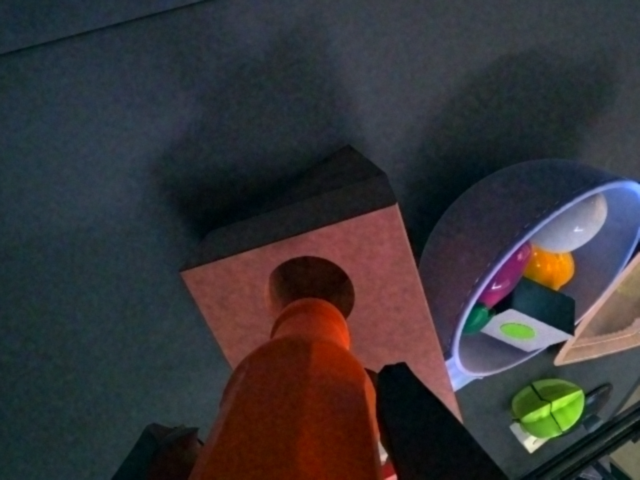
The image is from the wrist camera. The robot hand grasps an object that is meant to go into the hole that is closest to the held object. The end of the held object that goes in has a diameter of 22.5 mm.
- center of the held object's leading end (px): (311, 331)
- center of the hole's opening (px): (309, 296)
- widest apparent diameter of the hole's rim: 90 px
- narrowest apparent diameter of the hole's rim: 78 px
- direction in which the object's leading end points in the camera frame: [0.04, -0.18, 0.98]
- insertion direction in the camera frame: [0.05, -0.40, 0.92]
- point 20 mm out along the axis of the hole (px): (303, 336)
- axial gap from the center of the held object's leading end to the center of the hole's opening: 16.9 mm
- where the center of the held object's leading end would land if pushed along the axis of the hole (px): (314, 299)
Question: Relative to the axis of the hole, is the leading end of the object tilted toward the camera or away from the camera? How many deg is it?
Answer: 13° away
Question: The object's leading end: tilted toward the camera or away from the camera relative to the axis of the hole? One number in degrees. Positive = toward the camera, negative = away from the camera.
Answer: -13
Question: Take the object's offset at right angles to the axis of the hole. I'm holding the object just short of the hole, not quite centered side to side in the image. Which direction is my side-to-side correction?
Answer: Leftward.
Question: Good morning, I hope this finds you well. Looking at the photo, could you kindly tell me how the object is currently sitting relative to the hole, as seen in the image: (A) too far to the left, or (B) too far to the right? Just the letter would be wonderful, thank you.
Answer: B
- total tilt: 13°
